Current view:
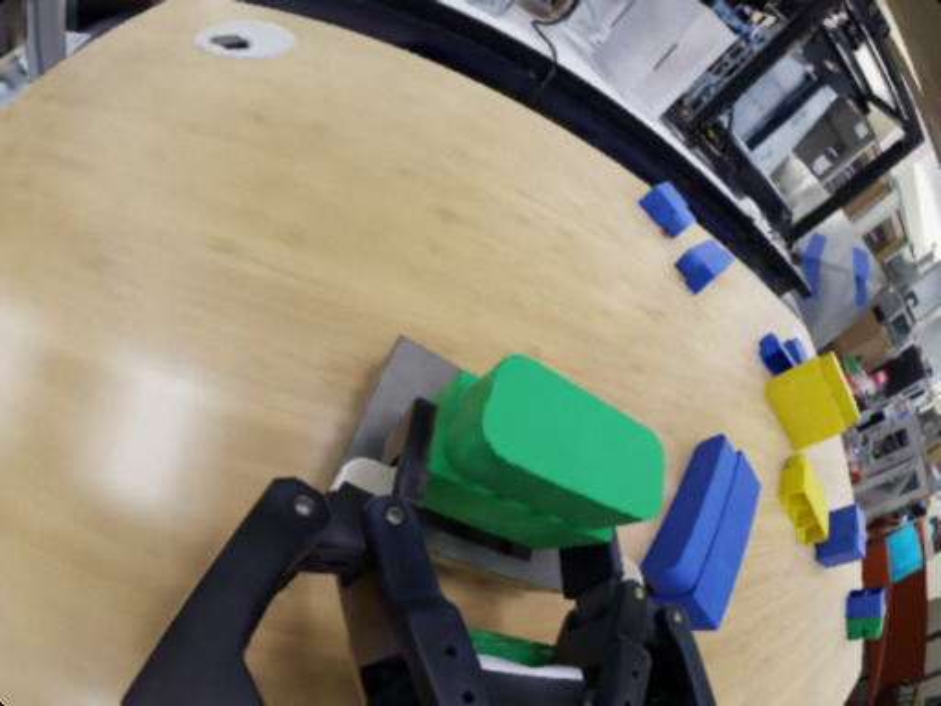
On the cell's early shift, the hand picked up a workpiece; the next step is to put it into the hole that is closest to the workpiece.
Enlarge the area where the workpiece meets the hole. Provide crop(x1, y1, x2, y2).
crop(220, 270, 630, 680)
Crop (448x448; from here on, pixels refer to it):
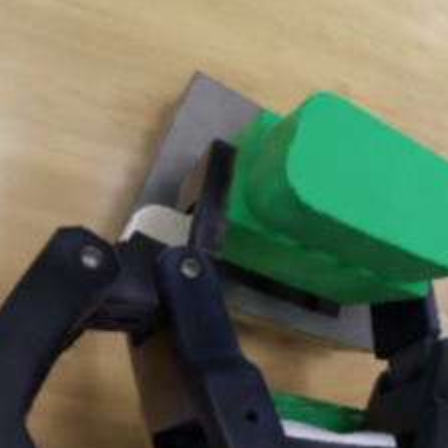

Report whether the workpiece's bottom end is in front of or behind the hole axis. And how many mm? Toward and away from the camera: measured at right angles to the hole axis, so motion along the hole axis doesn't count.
behind, 4 mm

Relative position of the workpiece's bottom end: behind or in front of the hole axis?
behind

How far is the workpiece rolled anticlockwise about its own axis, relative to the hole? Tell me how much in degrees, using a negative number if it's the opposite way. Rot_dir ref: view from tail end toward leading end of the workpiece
0

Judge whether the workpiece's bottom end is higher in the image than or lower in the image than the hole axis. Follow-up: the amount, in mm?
higher, 2 mm
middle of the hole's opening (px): (271, 245)
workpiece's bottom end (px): (283, 234)
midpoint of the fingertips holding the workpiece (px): (309, 204)
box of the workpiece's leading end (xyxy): [180, 153, 365, 306]
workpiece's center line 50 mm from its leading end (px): (382, 197)
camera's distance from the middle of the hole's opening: 14.9 cm
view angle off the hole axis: 29°
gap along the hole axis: 3 mm
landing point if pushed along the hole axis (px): (278, 236)
